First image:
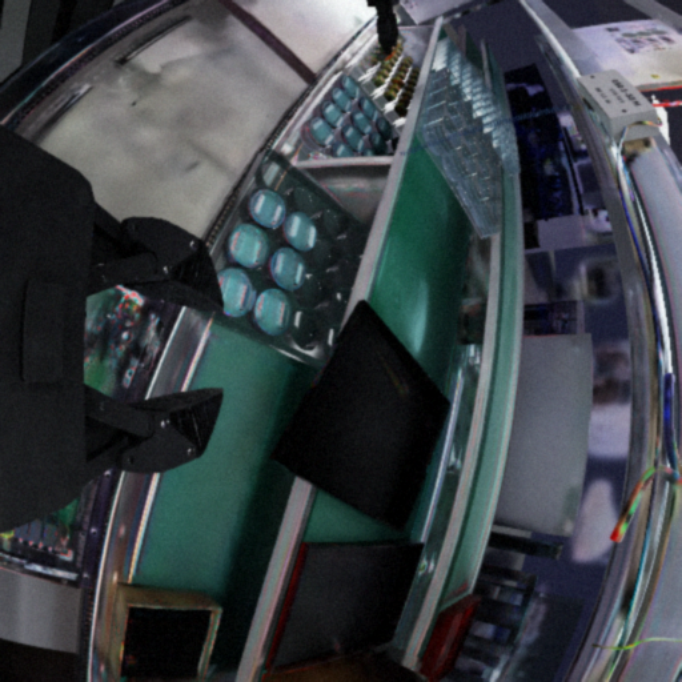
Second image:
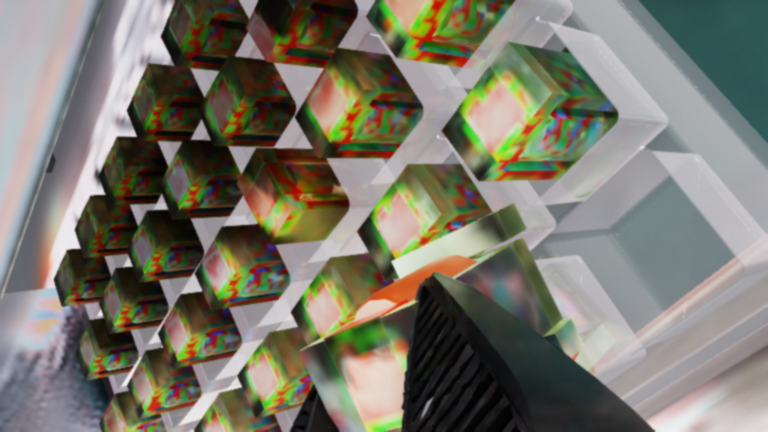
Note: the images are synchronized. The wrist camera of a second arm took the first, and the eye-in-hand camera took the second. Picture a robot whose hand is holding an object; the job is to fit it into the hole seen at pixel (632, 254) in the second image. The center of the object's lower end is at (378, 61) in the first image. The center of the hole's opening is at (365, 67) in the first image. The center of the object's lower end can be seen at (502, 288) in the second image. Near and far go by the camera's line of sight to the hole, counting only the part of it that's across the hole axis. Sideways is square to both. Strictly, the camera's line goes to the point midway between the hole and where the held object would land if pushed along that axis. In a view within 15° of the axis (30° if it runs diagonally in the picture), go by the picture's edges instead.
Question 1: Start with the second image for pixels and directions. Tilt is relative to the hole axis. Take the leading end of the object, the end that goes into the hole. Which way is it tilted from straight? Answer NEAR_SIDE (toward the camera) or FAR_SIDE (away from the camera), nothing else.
FAR_SIDE
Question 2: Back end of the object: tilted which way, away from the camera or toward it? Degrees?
Toward the camera, 6.8°
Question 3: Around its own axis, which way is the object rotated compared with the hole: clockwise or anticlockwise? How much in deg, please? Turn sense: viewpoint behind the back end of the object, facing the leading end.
clockwise, 17.1°
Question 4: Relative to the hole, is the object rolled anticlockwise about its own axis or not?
no
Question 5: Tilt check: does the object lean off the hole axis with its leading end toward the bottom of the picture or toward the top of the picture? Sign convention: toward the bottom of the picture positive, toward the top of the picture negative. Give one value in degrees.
-12.9
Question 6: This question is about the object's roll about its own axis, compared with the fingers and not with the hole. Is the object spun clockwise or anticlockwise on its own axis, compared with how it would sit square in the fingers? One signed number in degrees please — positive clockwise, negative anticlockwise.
14.8
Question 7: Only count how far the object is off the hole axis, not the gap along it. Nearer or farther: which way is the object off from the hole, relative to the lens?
Farther
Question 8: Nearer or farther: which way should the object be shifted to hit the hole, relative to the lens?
Nearer
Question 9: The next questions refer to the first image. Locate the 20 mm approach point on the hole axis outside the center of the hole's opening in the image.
(371, 64)
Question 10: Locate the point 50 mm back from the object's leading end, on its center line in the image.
(391, 48)
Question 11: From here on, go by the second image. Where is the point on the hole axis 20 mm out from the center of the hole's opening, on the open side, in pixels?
(591, 261)
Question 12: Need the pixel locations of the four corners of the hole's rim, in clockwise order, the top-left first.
(538, 237), (643, 141), (750, 274), (622, 362)
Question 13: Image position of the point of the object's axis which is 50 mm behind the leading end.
(380, 373)
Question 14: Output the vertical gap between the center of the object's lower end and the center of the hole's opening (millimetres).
31.8 mm
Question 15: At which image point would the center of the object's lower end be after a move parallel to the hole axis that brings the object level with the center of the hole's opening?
(573, 274)
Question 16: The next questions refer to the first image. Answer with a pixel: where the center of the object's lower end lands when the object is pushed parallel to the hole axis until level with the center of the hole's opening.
(368, 67)
